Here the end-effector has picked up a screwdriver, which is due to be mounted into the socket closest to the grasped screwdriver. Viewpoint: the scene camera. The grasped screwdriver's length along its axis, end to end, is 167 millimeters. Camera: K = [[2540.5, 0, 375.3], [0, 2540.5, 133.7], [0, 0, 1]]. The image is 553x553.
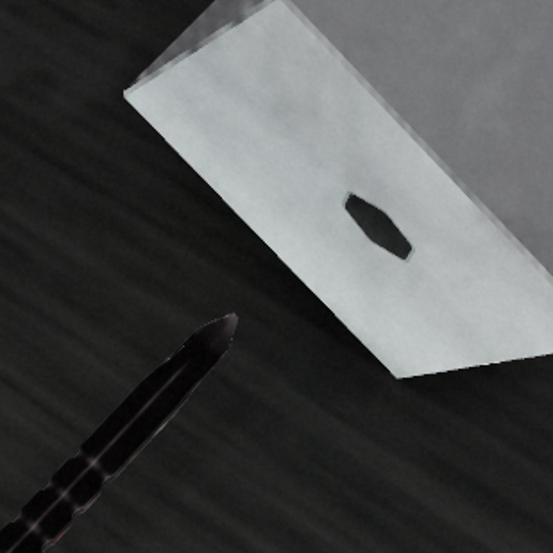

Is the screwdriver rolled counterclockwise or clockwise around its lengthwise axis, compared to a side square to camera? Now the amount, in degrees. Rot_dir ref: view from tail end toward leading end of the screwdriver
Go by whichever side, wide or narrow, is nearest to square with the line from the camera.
clockwise, 9°
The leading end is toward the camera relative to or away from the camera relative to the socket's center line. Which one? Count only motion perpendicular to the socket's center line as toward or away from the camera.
toward
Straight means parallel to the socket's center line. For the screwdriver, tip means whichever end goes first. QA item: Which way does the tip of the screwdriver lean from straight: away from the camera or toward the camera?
The tip leans 3° away from the camera.
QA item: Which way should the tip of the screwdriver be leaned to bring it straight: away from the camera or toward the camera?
The tip should be leaned 3° toward the camera.
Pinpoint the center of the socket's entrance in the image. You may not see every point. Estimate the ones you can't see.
(378, 226)
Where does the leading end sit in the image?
(234, 315)
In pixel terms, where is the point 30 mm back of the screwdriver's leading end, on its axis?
(66, 495)
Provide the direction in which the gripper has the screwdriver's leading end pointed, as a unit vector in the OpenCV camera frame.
[0.63, -0.67, 0.40]
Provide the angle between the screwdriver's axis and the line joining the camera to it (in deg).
72°
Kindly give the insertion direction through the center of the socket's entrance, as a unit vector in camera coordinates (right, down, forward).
[0.65, -0.68, 0.35]
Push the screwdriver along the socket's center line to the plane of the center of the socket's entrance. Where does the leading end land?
(356, 186)
